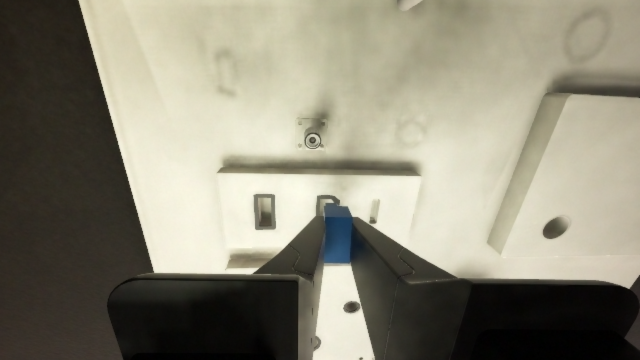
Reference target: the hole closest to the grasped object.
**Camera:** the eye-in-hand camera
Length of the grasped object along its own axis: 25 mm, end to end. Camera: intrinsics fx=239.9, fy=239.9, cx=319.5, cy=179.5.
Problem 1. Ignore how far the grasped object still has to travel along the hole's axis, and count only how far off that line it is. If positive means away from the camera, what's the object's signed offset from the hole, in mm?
-5.7 mm

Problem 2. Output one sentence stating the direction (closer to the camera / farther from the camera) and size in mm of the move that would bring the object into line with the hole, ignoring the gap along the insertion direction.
Move it 5.7 mm farther from the camera.

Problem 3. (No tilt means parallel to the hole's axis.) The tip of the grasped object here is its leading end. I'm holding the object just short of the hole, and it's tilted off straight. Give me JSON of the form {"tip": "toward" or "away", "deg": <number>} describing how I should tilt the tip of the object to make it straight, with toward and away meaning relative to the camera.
{"tip": "toward", "deg": 12}

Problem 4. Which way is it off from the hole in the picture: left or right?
Right

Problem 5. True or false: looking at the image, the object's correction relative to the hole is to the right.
False

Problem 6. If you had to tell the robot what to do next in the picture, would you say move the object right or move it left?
I'd say move it left.
